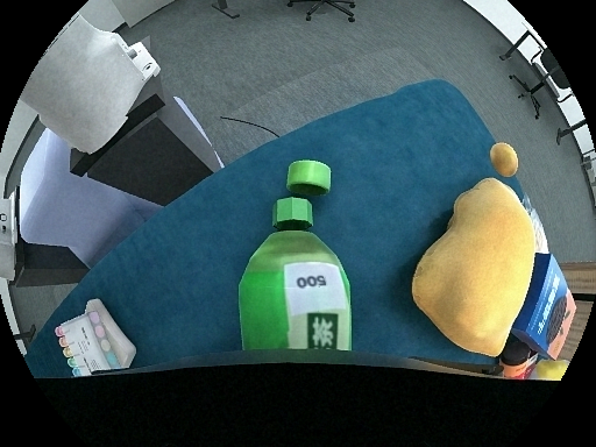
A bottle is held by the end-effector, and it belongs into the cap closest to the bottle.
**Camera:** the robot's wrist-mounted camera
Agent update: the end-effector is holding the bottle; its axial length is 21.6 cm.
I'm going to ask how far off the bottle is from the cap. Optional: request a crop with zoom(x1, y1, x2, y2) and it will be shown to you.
zoom(180, 160, 360, 340)
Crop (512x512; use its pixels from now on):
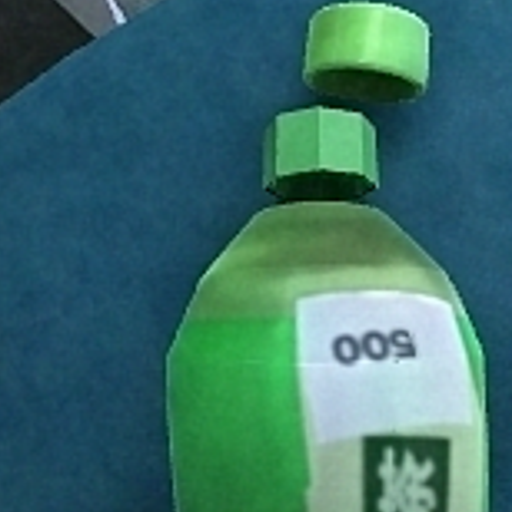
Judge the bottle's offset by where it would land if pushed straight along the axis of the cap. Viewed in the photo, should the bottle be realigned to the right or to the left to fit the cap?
Right
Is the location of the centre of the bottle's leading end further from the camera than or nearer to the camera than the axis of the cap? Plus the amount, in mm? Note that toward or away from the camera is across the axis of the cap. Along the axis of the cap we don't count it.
Hard to tell from this view: somewhere between 13.0 mm nearer and 0.0 mm. A closer look or another angle would help.
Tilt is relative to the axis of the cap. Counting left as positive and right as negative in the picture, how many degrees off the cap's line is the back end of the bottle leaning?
-7°
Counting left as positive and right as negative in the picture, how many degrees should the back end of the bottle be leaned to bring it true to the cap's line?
7°
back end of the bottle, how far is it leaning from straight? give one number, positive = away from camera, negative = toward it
-10°
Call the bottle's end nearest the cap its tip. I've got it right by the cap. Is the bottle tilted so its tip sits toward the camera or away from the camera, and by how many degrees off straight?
Tip away from the camera, 10°
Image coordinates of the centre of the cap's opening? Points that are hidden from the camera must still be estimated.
(364, 86)
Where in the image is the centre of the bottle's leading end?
(319, 129)
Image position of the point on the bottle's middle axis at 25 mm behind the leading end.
(321, 234)
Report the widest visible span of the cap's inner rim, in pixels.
110
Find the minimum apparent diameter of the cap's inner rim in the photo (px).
32
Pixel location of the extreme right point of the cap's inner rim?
(418, 92)
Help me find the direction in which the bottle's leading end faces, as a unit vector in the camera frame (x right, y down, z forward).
[-0.02, -0.95, 0.30]
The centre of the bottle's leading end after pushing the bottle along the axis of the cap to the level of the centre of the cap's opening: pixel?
(326, 74)
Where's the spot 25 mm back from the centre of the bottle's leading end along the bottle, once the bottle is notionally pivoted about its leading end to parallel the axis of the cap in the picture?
(307, 236)
